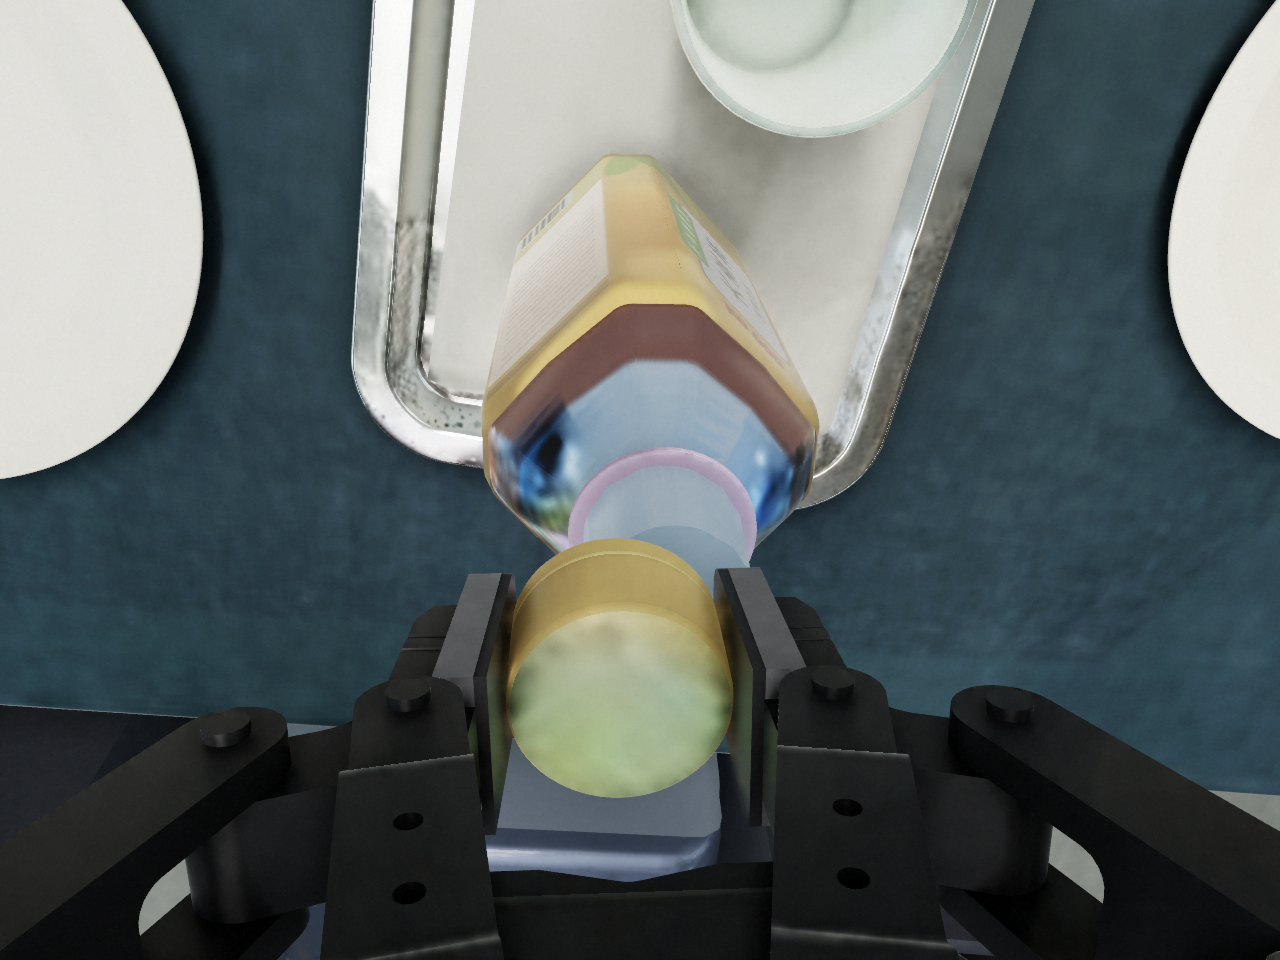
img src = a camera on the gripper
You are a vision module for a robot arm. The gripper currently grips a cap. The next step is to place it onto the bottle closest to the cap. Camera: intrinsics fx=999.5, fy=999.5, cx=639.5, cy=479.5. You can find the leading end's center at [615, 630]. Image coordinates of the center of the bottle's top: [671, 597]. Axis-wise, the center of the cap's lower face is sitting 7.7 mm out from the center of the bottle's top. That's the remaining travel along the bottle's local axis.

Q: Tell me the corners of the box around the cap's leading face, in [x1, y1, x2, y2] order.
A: [512, 537, 717, 715]
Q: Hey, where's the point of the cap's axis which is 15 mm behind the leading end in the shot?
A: [618, 684]
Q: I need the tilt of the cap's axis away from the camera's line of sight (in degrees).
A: 31
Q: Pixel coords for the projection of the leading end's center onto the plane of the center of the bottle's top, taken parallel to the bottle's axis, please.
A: [614, 602]
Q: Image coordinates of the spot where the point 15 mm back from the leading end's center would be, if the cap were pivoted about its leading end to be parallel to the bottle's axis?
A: [616, 691]
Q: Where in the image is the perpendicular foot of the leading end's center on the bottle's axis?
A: [674, 625]
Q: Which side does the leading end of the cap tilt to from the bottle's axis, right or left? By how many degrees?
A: 1° left
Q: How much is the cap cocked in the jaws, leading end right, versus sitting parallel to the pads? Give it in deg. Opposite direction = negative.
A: -1
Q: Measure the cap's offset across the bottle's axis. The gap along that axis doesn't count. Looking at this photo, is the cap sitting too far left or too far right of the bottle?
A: It's sitting too far left.
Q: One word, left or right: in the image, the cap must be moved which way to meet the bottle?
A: right
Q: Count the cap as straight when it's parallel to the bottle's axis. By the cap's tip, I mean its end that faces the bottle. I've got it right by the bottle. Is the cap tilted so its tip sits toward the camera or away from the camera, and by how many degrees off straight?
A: Tip away from the camera, 5°
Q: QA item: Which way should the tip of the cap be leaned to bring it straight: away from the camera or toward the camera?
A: The tip should be leaned 5° toward the camera.
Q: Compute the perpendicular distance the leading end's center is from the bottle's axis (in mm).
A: 9.3
